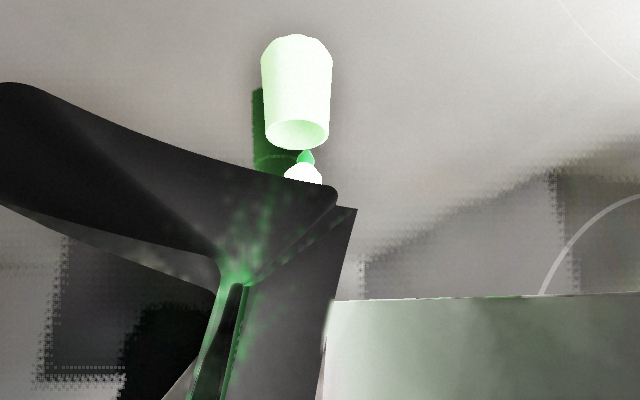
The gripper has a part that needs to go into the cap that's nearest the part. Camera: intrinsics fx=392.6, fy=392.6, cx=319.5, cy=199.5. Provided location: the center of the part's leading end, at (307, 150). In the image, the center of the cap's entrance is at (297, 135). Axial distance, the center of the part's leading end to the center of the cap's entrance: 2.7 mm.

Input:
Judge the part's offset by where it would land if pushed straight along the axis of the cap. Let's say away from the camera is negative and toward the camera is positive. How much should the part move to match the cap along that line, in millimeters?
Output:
+3.2 mm

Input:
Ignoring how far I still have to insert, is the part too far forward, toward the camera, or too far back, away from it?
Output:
It's too far back.

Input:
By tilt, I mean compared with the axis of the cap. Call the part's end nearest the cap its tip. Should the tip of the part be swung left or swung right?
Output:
It should be swung left.

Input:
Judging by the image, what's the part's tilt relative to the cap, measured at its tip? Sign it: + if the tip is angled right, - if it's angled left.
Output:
7°

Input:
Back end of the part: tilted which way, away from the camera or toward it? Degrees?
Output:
Toward the camera, 14°

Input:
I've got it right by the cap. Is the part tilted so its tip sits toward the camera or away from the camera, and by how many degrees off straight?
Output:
Tip away from the camera, 14°

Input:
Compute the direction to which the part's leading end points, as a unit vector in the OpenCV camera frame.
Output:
[0.09, -0.81, 0.58]

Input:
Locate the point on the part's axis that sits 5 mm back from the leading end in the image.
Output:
(304, 165)

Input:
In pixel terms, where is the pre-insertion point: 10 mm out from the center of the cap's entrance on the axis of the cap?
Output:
(297, 171)

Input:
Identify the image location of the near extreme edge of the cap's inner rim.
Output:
(296, 119)

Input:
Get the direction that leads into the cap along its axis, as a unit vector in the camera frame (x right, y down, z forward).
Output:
[-0.03, -0.93, 0.36]

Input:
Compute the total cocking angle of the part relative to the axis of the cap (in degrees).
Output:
16°
